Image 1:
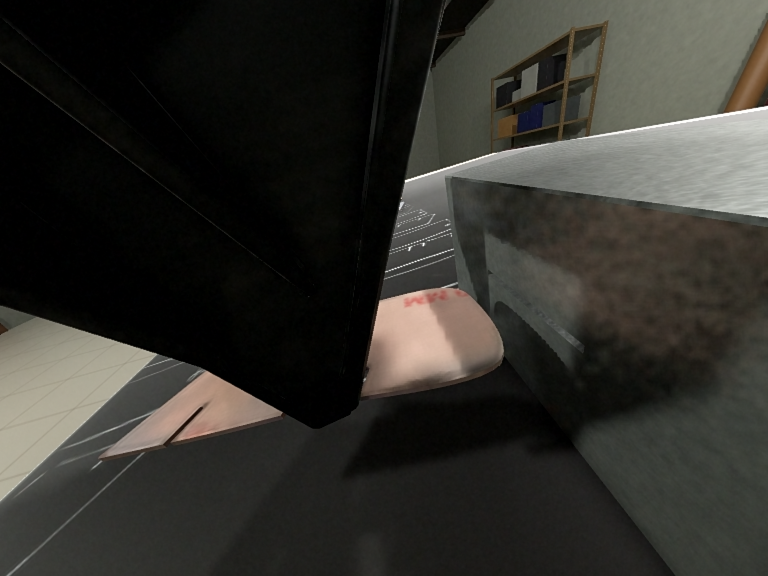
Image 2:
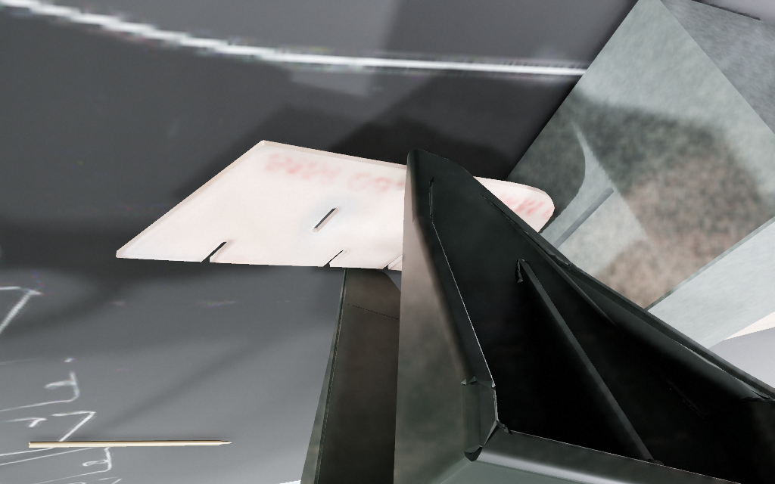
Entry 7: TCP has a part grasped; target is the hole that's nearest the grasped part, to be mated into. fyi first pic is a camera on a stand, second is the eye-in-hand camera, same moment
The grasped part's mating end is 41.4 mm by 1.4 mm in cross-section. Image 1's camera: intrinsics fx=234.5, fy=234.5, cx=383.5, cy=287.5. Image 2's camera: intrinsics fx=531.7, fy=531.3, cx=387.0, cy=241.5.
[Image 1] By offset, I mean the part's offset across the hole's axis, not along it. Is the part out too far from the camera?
No

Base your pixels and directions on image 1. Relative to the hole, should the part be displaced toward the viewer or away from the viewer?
Away from the viewer

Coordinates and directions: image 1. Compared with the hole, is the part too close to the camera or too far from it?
Too close

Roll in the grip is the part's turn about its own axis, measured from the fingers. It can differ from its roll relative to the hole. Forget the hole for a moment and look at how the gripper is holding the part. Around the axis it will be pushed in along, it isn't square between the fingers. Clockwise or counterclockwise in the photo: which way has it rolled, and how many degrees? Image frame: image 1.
clockwise, 4.1 degrees

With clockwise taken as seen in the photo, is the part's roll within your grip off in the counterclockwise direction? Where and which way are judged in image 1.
No
